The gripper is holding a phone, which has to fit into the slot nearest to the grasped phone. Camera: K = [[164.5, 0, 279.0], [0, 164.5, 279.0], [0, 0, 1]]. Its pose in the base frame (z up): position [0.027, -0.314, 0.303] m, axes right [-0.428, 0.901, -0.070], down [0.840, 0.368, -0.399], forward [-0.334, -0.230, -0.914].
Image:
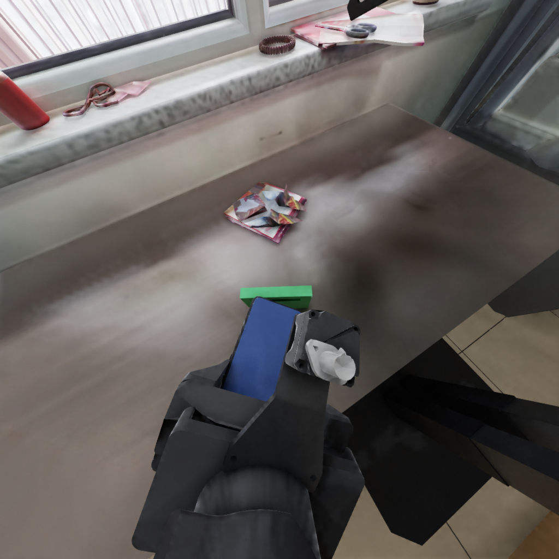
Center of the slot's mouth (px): (276, 300)
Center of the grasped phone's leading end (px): (279, 303)
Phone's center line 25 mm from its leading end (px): (275, 320)
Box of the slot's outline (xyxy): [252, 298, 301, 302]
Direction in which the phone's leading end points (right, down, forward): [0.24, -0.81, 0.54]
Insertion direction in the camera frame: [-0.01, -0.92, 0.40]
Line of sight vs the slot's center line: 74 degrees
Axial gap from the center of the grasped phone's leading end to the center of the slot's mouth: 11.8 mm
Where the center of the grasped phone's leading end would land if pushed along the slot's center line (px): (279, 295)
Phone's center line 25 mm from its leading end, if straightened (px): (279, 321)
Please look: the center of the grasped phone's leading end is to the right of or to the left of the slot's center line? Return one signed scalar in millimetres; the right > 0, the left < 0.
+4.1
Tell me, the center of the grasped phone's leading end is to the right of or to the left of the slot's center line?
Right
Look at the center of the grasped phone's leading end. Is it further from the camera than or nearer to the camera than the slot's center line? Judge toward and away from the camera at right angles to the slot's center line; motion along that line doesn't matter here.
Nearer
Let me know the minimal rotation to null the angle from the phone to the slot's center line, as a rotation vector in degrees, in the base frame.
[-5, 10, 14]
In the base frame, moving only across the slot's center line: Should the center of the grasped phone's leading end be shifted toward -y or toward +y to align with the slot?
-y
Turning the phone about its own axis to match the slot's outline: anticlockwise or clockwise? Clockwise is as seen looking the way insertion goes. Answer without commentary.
Anticlockwise
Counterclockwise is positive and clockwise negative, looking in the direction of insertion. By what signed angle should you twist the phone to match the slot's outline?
+19°
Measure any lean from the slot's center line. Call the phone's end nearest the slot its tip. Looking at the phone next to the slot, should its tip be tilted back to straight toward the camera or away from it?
Its tip should be tilted back toward the camera.
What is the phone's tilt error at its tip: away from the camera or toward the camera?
The tip is off by 10° away from the camera.
